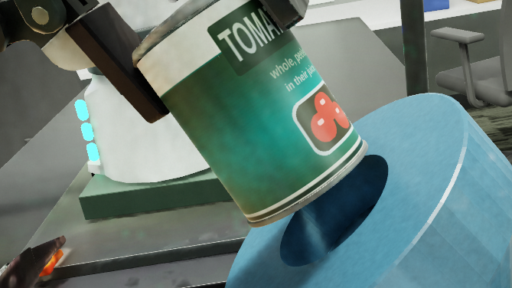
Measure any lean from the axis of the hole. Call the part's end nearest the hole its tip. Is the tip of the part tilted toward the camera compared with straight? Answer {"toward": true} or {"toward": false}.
{"toward": true}

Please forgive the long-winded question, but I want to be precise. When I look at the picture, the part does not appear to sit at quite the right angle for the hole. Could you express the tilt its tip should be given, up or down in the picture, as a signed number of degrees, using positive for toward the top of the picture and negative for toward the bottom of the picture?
+12°
